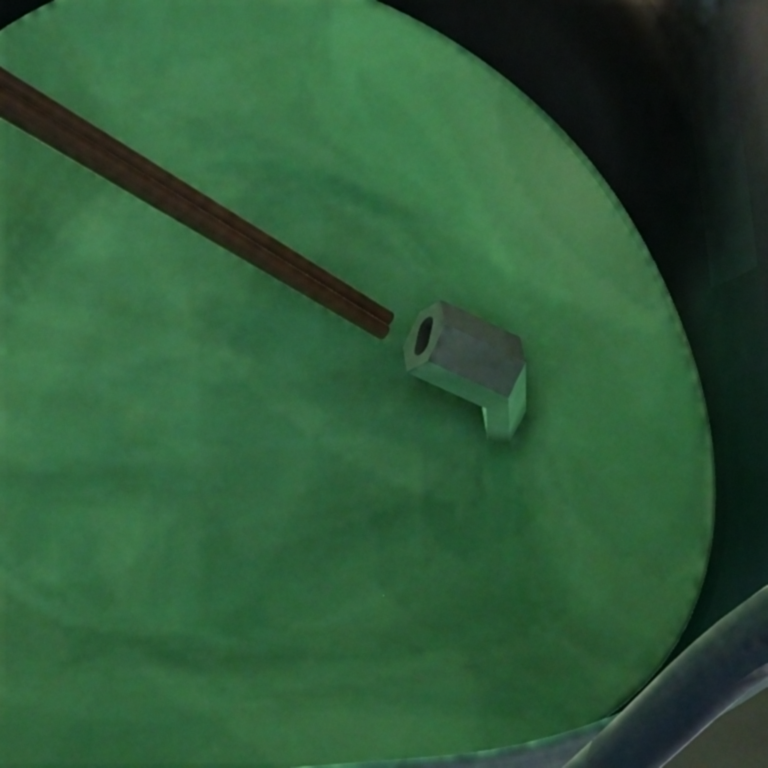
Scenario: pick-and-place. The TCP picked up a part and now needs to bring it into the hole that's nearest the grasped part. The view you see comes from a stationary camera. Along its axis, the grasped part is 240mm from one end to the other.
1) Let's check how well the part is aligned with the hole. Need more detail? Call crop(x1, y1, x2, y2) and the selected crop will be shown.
crop(280, 210, 480, 410)
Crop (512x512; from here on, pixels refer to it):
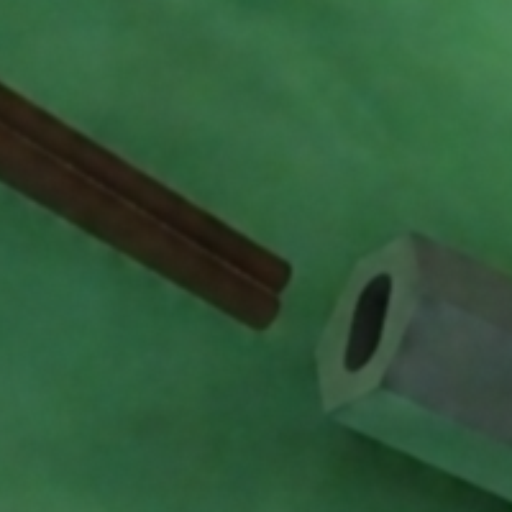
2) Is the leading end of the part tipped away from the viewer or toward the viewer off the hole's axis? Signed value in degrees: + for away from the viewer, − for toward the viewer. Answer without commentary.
-3
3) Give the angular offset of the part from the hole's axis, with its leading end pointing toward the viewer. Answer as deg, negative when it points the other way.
3
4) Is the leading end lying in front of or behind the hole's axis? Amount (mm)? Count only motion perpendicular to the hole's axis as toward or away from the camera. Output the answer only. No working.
3.4 mm behind
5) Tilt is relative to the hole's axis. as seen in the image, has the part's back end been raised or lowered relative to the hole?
it's been raised.
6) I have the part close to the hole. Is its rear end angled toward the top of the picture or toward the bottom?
Top
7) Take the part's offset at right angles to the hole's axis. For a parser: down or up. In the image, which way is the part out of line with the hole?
down
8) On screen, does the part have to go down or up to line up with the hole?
Up
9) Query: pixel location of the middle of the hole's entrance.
[367, 322]
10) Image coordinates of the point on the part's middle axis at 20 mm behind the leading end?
[100, 192]
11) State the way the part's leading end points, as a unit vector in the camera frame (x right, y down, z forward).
[0.80, 0.47, 0.37]
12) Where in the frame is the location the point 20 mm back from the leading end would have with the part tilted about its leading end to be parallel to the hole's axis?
[93, 214]
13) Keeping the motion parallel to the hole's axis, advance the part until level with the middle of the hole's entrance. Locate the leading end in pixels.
[346, 332]
